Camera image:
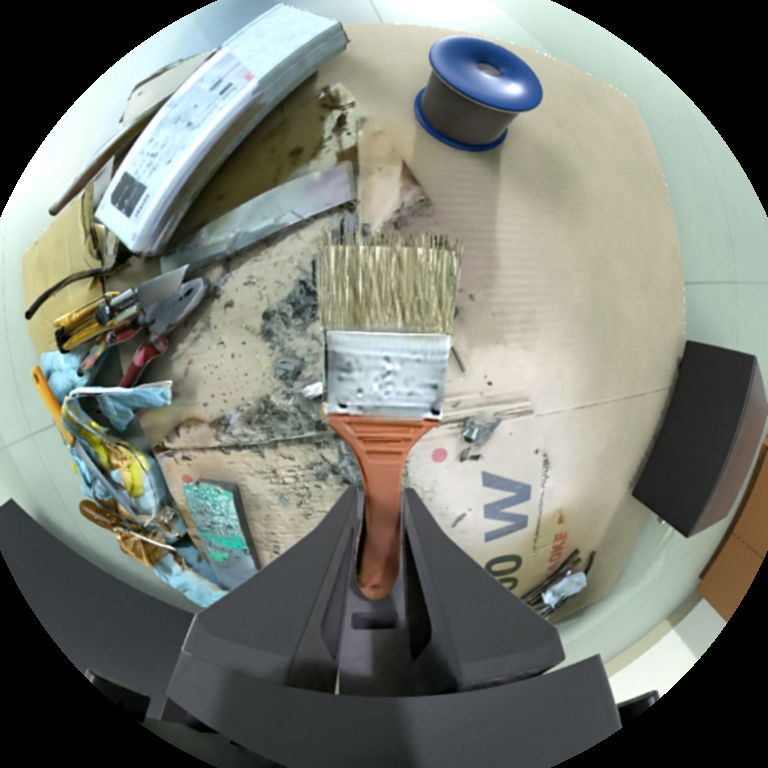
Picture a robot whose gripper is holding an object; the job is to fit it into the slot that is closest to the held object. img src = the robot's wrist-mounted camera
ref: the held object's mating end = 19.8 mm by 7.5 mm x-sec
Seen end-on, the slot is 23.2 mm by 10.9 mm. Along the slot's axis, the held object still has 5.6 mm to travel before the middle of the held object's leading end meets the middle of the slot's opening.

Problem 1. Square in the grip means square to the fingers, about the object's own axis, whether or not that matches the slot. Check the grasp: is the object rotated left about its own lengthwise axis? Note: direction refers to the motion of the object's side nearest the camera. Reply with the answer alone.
no

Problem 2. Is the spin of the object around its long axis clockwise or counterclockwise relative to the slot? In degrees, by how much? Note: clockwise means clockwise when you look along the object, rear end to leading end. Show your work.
Across its leading end, its midline runs from [368, 595] to [382, 594]
Matched to the slot, that would run from [368, 595] to [382, 595]
So it's rolled about 1° counterclockwise
So: 1° counterclockwise

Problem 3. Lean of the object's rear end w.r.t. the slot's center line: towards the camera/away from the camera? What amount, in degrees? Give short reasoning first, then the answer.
If it were straight, the object would be seen about 34° from end-on
It's seen about 34° from end-on
Its rear end leans 34 - 34 = 0°
So: 0°

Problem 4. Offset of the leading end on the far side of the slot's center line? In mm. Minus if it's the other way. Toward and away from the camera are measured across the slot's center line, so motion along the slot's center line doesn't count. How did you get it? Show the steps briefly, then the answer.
Leading end at [375, 595], slot at [375, 620]
Gap along the axis ≈ 5.6 mm
Pushed straight in, it lands at [375, 600]
Its miss has a component of 19.6 px away from the camera
Scale that way ≈ 1.57 px/mm
Offset = 19.6 / 1.57 = 12.5 mm
So: 12.5
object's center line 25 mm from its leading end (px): [377, 565]
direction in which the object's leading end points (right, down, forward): [-0.04, 0.97, 0.24]
